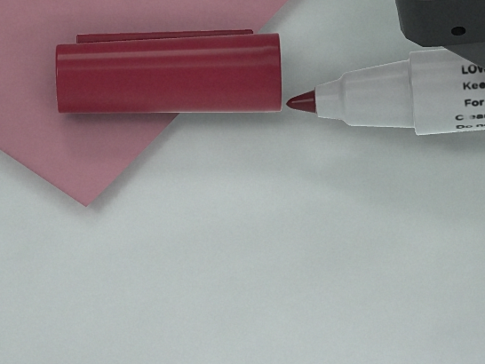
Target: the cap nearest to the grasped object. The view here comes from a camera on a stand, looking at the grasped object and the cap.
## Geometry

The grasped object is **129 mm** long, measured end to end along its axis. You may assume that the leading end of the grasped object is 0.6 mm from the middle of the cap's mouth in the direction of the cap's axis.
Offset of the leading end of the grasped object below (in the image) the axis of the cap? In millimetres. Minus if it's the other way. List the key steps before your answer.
Leading end at x=285, y=104, cap at x=280, y=72
Gap along the axis ≈ 0.6 mm
Pushed straight in, it lands at x=281, y=104
Its miss has a component of 31.9 px down in the image
Scale that way ≈ 5.08 px/mm
Offset = 31.9 / 5.08 = 6.3 mm
Answer: 6.3
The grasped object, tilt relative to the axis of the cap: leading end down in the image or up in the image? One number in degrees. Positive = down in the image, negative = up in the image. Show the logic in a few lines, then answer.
Leading end at x=285, y=104
30 mm back along its center line: x=437, y=91
If it were straight, that would be at x=437, y=99
The difference has a component of 8.2 px up in the image
At about 5.1 px/mm, that's 8.2 / 5.1 = 1.6 mm
Its rear end leans asin(1.6 / 30) = 3° that way, so its leading end points down in the image
Answer: 3
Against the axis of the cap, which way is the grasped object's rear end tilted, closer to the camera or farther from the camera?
closer
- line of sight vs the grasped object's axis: 86°
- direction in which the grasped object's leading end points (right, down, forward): [-1.00, 0.08, 0.04]
